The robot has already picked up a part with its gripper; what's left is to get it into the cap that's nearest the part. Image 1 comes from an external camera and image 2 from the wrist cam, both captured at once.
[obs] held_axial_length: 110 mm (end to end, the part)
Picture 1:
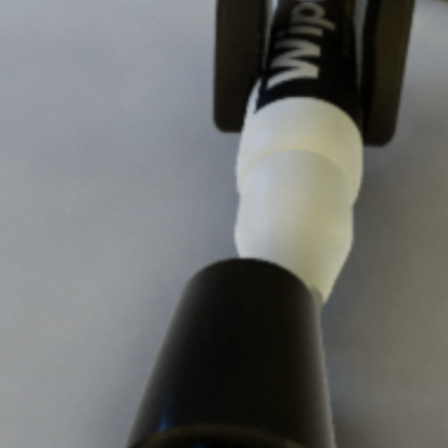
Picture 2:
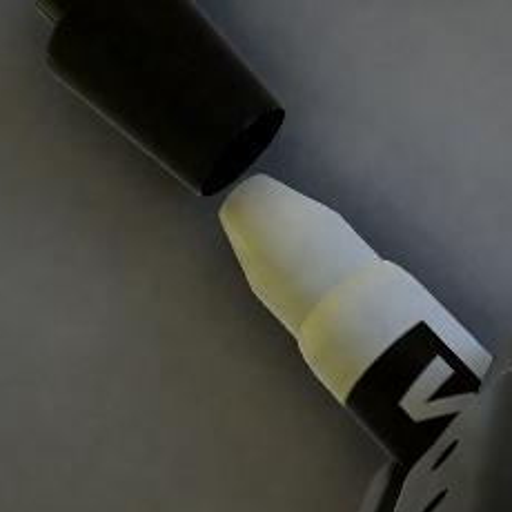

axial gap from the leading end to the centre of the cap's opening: 3.8 mm
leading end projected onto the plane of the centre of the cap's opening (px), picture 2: [222, 176]
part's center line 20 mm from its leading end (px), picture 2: [349, 310]
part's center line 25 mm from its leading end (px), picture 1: [300, 163]
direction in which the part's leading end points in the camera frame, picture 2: [-0.68, -0.73, 0.12]
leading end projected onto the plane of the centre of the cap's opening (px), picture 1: [286, 323]
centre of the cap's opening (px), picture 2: [241, 151]
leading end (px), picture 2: [243, 197]

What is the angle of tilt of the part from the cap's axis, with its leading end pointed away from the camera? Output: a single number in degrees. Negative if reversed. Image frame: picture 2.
10

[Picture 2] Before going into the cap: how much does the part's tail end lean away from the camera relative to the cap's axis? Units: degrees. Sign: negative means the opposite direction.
-10
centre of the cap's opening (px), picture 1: [247, 315]

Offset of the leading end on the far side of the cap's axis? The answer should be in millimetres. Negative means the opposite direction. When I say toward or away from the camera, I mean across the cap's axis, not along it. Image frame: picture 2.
1.8

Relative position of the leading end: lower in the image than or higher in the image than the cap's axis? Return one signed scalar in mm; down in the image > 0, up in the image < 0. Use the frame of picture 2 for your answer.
4.0
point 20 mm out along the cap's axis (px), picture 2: [357, 264]
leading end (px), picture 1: [288, 301]

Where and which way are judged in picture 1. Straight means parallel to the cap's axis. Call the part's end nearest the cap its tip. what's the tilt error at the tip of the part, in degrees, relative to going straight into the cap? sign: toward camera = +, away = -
-10°

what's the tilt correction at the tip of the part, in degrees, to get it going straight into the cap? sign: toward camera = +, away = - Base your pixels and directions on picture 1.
+10°
